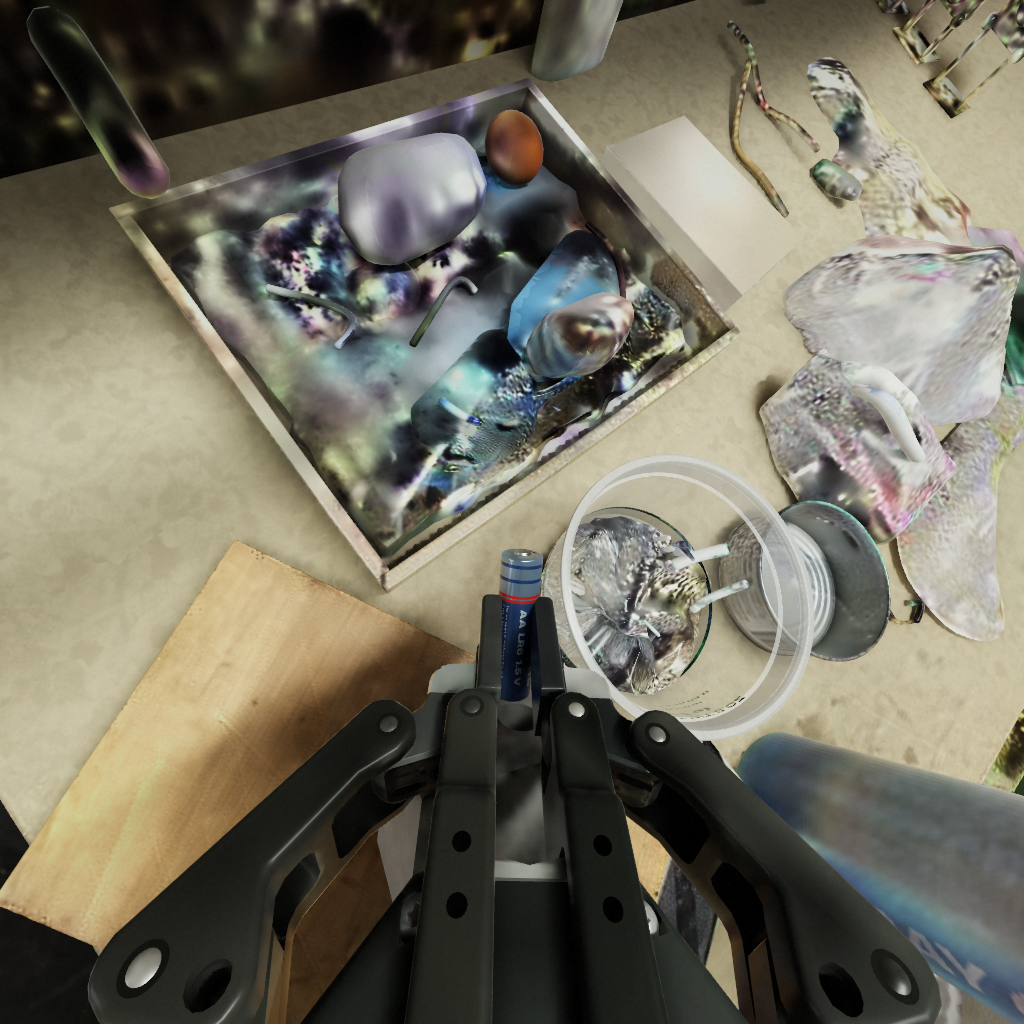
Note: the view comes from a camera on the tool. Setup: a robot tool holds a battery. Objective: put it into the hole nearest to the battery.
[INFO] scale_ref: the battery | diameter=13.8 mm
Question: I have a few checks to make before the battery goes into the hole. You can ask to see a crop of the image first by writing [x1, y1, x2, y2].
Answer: [350, 500, 590, 740]
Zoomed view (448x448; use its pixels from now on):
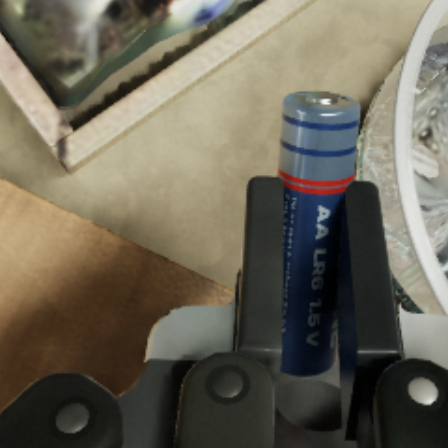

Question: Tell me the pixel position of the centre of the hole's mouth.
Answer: x=315, y=404

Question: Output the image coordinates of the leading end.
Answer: x=299, y=356

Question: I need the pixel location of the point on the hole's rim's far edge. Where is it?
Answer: x=318, y=380

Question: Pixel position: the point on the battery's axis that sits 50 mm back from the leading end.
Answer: x=322, y=96

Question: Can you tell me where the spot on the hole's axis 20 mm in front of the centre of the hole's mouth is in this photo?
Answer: x=331, y=305

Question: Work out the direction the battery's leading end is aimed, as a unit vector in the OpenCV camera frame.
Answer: [-0.08, 0.98, 0.17]

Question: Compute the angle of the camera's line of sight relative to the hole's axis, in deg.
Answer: 56°

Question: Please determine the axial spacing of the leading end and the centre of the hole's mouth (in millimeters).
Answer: 7.8 mm

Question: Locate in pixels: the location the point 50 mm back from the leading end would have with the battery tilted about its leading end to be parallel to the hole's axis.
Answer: x=339, y=98

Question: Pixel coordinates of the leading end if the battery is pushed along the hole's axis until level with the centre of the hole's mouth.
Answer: x=293, y=394

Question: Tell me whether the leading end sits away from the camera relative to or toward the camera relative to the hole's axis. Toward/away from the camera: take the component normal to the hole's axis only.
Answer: away

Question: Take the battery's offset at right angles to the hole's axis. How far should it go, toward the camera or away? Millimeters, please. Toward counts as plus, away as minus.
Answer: +1.8 mm

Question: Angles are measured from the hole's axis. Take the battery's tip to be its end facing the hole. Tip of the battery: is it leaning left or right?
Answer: Right.
